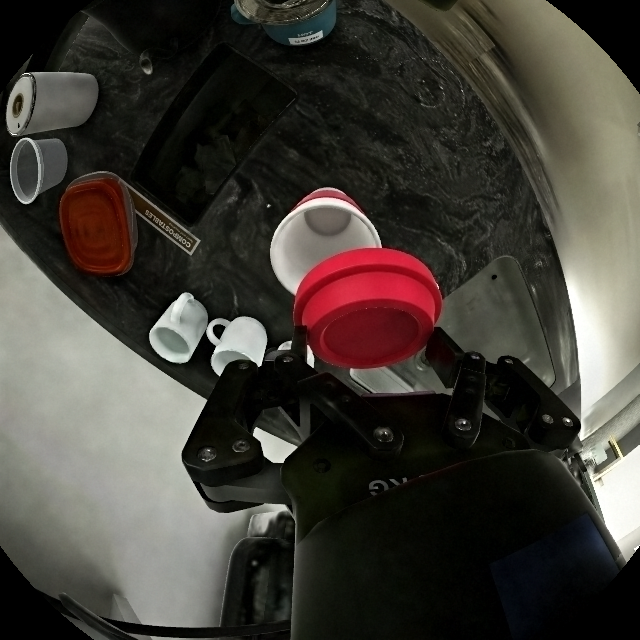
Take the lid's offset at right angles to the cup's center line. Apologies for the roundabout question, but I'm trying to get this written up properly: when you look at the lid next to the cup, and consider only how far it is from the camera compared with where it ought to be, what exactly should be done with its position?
Move it closer to the camera
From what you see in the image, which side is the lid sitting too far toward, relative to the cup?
The right
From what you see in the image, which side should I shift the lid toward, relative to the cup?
The left
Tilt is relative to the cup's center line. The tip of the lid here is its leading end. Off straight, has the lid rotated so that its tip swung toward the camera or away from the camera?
Toward the camera
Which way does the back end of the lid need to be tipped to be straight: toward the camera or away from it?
The back end needs to be tipped toward the camera.
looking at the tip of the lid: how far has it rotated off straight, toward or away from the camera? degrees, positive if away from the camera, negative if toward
-17°
